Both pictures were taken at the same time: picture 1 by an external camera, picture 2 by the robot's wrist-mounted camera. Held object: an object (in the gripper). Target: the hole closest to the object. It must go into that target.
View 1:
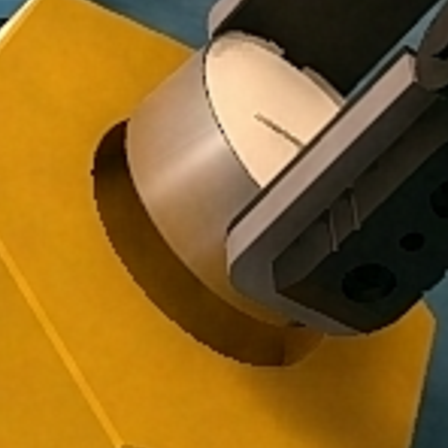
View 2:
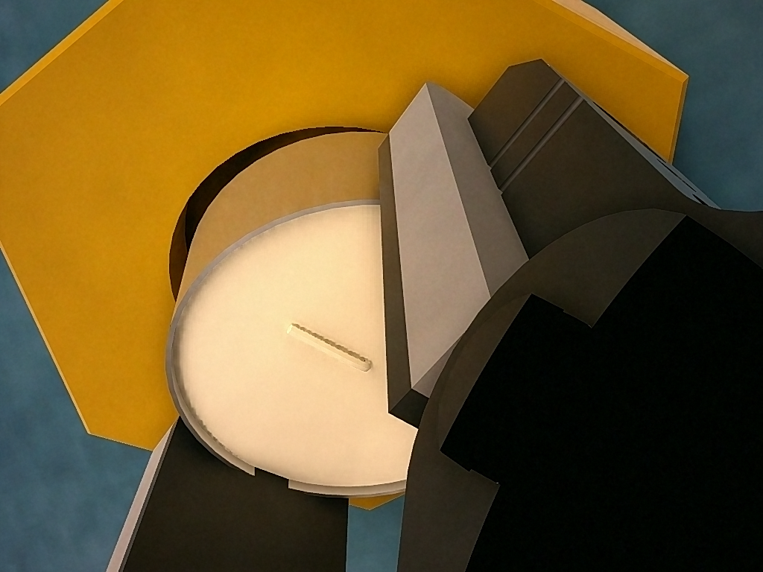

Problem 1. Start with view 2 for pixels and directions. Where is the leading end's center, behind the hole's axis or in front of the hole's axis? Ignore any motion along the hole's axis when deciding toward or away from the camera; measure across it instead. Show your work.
View 2: leading end at (356, 285), hole at (339, 286)
View 1: leading end at (231, 210), hole at (215, 237)
Let g be the gap along the axis, d the offset away from view 2's camera, and s the offset to the right in view 2
s ≈ 2.0 mm
In view 2 it looks -0.1 mm out along the axis: 0.57 g + 0.82 d - 0.02 s = -0.1
In view 1 it looks 4.0 mm out along the axis: 0.84 g - 0.2 d + 0.5 s = 4.0
Solving: g = 3.0 mm, d = -2.2 mm
Answer: In front
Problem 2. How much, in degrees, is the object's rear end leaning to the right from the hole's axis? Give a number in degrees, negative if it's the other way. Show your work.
Leading end at (356, 285)
10 mm back along its center line: (363, 340)
If it were straight, that would be at (356, 340)
The difference has a component of 6.6 px to the right
At about 9.64 px/mm, that's 6.6 / 9.64 = 0.7 mm
Its rear end leans asin(0.7 / 10) = 4° that way, so its leading end points to the left
Answer: 4
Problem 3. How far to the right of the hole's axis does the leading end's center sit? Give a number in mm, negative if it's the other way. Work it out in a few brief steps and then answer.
Leading end at (356, 285), hole at (339, 286)
Gap along the axis ≈ 3.1 mm
Pushed straight in, it lands at (356, 271)
Its miss has a component of 16.2 px to the right
Scale that way ≈ 8.28 px/mm
Offset = 16.2 / 8.28 = 2.0 mm
Answer: 2.0
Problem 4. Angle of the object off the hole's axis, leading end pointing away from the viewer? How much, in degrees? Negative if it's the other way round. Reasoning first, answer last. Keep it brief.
If it were straight, the object would be seen about 35° from end-on
It's seen about 35° from end-on
Its rear end leans 35 - 35 = 0°
Answer: 0
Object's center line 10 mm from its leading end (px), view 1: (282, 167)
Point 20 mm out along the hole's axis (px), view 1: (313, 150)
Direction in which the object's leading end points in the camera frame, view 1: [-0.73, 0.60, 0.33]
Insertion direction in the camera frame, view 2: [-0.04, -0.57, 0.82]
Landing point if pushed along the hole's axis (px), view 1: (216, 223)
